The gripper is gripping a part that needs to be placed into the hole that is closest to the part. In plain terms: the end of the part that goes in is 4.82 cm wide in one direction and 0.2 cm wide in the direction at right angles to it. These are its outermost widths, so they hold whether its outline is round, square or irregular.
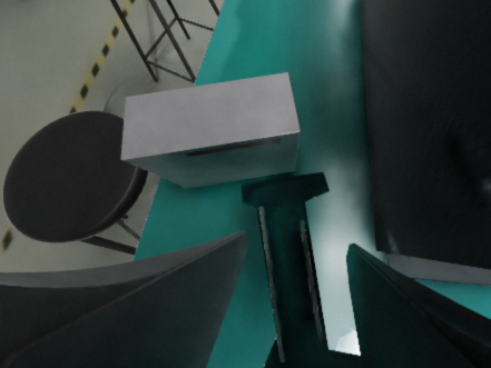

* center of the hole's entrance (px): x=233, y=147
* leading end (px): x=281, y=177
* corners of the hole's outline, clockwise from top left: x=183, y=153, x=280, y=138, x=280, y=142, x=188, y=156
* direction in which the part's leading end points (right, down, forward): [-0.15, -0.89, 0.43]
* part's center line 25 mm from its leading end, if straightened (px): x=289, y=222
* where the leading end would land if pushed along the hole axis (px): x=277, y=148
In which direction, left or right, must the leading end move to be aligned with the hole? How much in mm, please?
24.4 mm left
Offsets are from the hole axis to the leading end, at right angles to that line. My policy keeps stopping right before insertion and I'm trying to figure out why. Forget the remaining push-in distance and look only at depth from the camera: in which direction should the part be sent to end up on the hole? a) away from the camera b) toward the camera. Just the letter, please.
b
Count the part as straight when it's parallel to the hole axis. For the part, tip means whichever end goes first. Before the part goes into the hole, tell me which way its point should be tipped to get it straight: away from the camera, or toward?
Toward
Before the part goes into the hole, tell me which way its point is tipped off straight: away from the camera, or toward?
Away
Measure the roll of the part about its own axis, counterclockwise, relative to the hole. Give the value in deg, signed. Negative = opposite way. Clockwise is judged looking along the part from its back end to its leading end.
2
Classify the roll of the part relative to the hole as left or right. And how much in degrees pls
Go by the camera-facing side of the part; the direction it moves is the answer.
2° left
